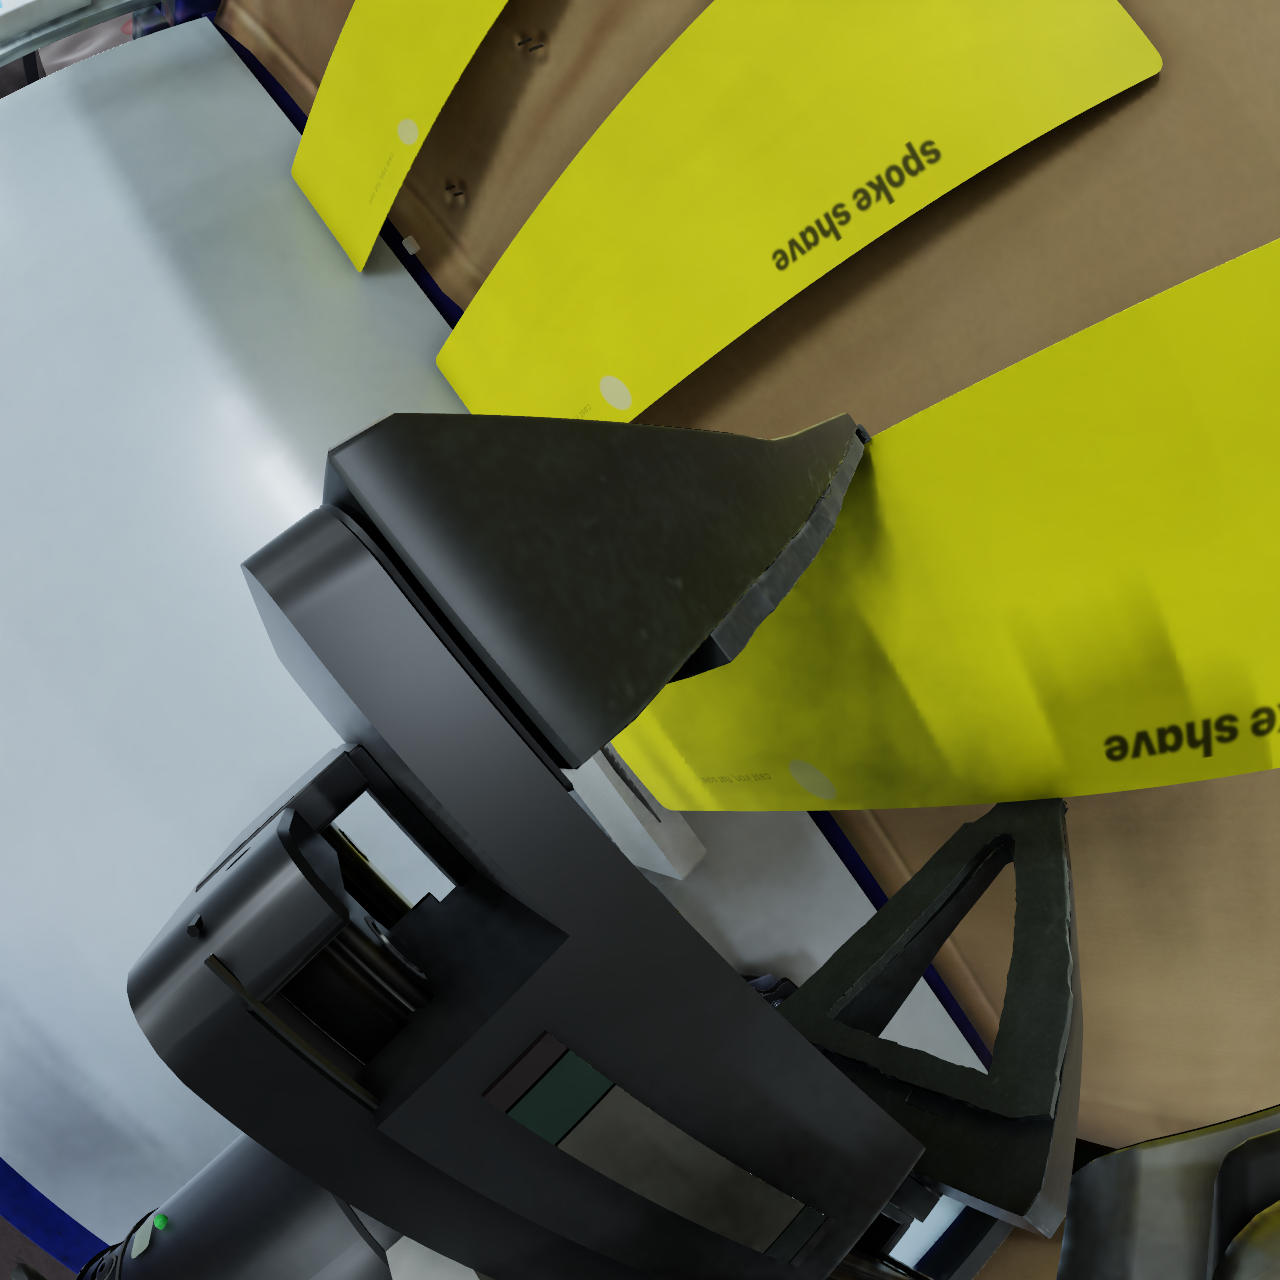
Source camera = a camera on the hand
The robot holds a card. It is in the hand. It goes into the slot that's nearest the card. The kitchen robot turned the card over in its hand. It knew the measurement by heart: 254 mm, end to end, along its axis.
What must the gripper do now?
Swing the card's tail end 4 degrees down in the image and 3 degrees toward the camera, pivoting on its leading end. Move the card 6 mm down in the image and 5 mm away from the camera. Then push it straight in.
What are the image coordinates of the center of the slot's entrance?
(598, 741)
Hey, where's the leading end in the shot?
(599, 722)
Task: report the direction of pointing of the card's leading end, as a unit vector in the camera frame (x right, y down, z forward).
[-0.53, 0.21, 0.82]
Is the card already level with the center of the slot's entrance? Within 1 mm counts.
No
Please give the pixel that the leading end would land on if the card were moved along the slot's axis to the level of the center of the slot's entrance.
(584, 723)
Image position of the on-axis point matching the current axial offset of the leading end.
(614, 741)
